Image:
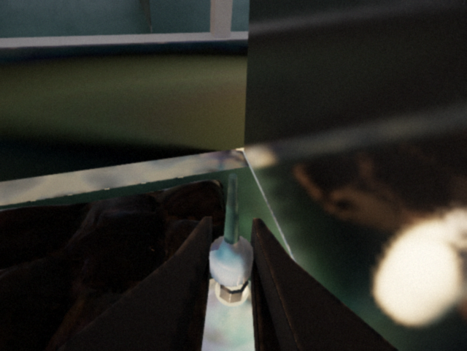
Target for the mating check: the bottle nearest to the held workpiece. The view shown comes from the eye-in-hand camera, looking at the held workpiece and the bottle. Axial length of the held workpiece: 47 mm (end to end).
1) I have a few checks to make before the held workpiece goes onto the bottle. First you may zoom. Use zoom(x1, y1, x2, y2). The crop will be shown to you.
zoom(170, 180, 300, 310)
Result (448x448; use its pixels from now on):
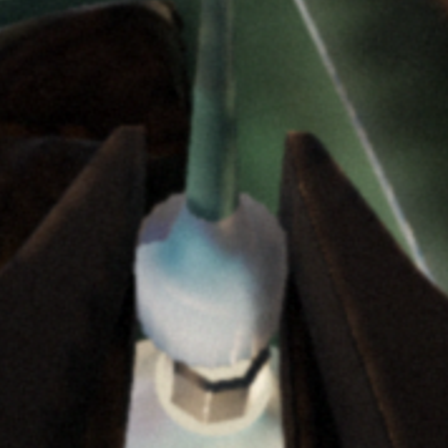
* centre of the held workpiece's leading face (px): [209, 299]
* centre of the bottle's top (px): [218, 343]
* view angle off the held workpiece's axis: 30.4 degrees
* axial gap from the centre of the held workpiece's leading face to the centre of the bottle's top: 12 mm
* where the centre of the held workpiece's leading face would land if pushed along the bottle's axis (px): [202, 356]

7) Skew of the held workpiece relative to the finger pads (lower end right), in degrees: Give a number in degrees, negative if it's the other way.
1.3

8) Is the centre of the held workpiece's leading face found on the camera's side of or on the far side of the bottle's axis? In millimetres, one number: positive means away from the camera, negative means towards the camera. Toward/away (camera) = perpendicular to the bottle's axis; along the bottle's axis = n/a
-2

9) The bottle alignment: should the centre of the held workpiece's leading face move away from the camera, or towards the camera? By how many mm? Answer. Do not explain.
2 mm away

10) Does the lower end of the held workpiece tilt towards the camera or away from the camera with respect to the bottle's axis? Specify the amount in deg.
1.0 degrees away

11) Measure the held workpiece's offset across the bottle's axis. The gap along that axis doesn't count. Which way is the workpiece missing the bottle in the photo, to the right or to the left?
It's missing it to the left.

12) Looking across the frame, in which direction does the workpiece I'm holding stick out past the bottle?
To the left.

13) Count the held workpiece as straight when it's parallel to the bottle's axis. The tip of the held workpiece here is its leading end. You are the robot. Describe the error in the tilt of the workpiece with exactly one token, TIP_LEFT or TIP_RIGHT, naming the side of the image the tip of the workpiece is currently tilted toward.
TIP_RIGHT

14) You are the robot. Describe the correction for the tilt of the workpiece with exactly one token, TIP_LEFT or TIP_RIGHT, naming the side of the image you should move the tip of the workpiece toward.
TIP_LEFT
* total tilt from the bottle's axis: 3.6 degrees
